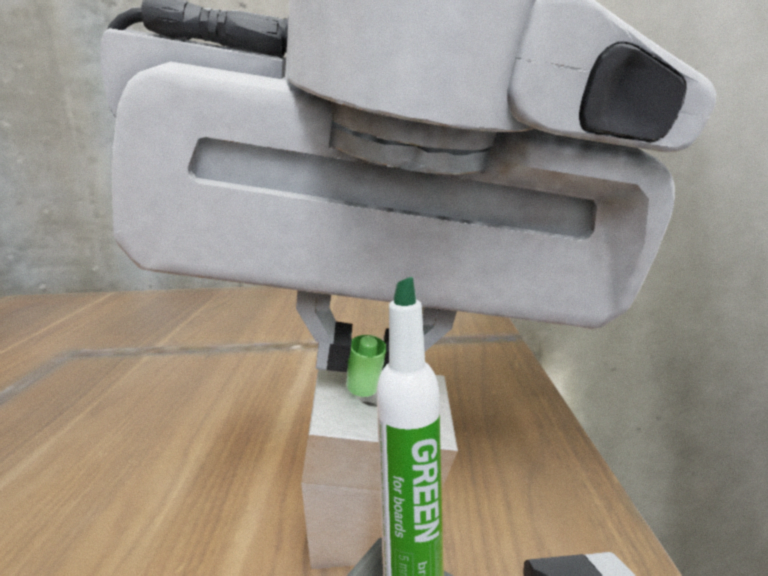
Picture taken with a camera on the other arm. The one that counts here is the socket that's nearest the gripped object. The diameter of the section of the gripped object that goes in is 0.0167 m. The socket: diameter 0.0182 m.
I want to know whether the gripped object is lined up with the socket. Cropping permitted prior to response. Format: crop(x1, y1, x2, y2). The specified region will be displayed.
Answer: crop(310, 320, 420, 430)
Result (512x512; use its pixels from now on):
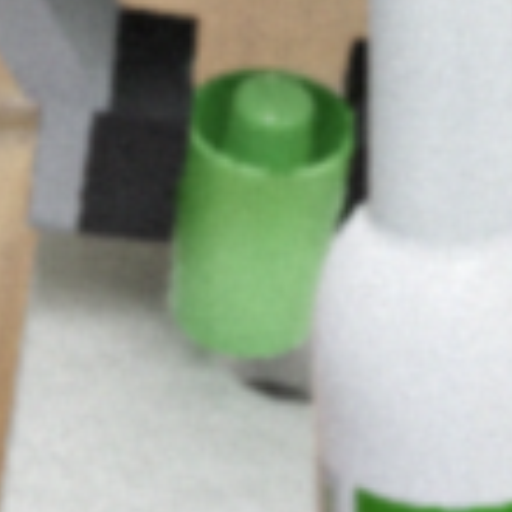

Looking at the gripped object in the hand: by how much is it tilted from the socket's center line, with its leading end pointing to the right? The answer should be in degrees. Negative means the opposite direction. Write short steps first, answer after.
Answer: Leading end at (244, 306)
20 mm back along its center line: (266, 153)
If it were straight, that would be at (276, 159)
The difference has a component of 11.8 px to the left
At about 10.17 px/mm, that's 11.8 / 10.17 = 1.2 mm
Its tail end leans asin(1.2 / 20) = 3° that way, so its leading end points to the right
Answer: 3

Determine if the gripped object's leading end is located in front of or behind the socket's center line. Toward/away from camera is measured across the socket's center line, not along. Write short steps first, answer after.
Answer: Leading end at (244, 306), socket at (293, 336)
Gap along the axis ≈ 3.8 mm
Pushed straight in, it lands at (238, 332)
Its miss has a component of 8.2 px toward the viewer
Scale that way ≈ 6.88 px/mm
Offset = 8.2 / 6.88 = 1.2 mm
Answer: In front

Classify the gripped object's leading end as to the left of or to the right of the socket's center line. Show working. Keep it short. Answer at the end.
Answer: Leading end at (244, 306), socket at (293, 336)
Gap along the axis ≈ 3.8 mm
Pushed straight in, it lands at (238, 332)
Its miss has a component of 54.7 px to the left
Scale that way ≈ 9.6 px/mm
Offset = 54.7 / 9.6 = 5.7 mm
Answer: Left
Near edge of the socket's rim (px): (279, 400)
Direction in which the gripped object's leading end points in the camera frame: [-0.13, 0.85, 0.50]
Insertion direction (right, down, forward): [-0.18, 0.83, 0.53]
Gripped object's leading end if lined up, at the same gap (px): (299, 310)
